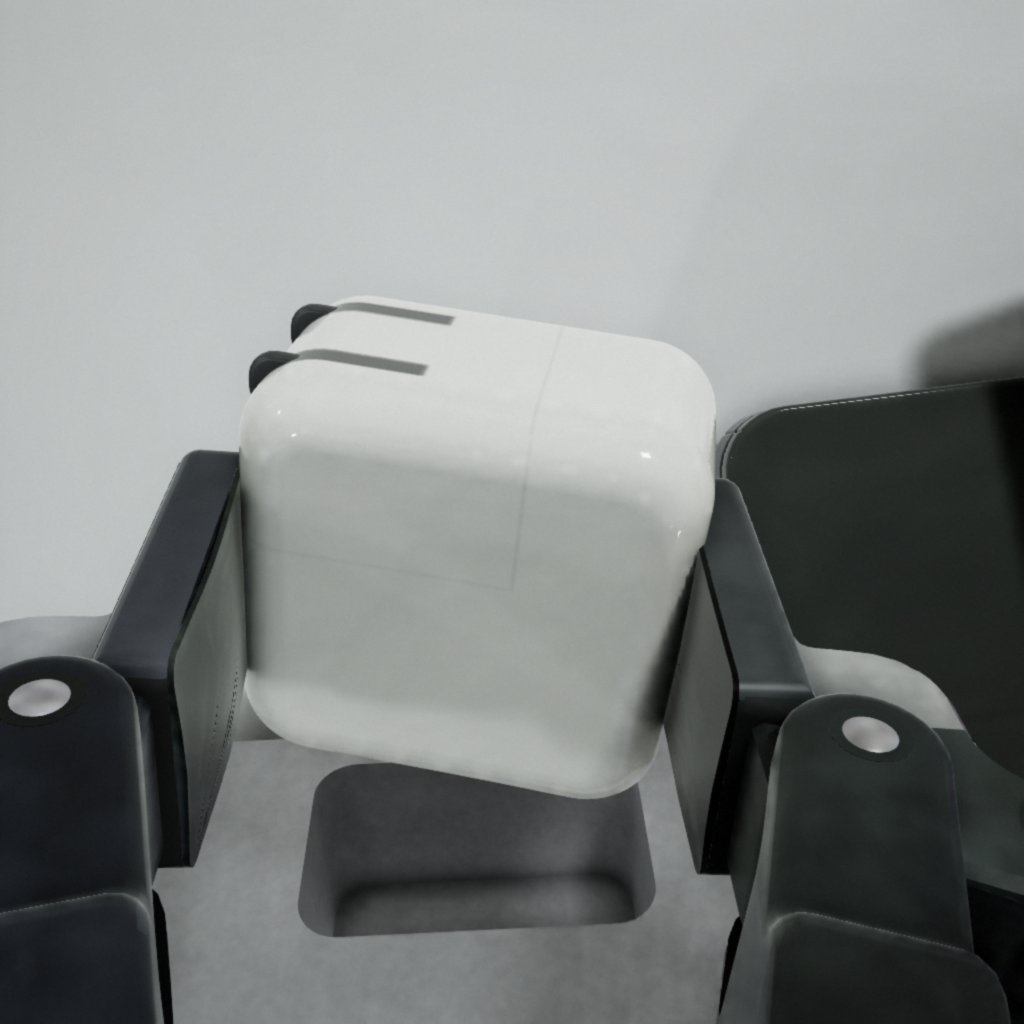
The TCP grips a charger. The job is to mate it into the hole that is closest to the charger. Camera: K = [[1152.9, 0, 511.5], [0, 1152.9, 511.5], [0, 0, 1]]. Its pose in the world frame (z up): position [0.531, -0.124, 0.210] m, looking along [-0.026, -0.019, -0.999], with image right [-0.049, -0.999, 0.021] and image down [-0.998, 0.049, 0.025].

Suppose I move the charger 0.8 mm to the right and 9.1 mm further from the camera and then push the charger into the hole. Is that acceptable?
No. Tilt the charger's rear end 8 deg to the left, pivoting on its leading end. Roll it 11 deg anticlockwise, as seen from its rear end. Then make that move, and push it straight in.
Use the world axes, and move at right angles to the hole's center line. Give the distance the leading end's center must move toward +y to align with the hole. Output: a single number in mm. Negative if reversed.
-0.5
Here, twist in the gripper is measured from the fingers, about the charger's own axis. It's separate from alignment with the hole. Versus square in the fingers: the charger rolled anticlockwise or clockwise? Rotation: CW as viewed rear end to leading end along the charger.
Clockwise
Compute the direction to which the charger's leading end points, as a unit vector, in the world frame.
[-0.85, 0.13, -0.50]
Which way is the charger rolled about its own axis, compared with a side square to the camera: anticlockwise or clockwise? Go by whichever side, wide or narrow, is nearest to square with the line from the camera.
Clockwise
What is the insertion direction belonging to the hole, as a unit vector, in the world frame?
[-0.86, 0.00, -0.51]
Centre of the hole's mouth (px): (476, 837)
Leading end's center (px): (460, 706)
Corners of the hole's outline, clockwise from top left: (318, 766), (632, 751), (662, 921), (292, 939)
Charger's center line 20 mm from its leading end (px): (475, 567)
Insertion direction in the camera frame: [0.03, 0.85, 0.53]
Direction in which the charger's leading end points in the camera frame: [-0.10, 0.85, 0.52]
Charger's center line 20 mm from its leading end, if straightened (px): (450, 567)
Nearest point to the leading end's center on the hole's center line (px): (464, 657)
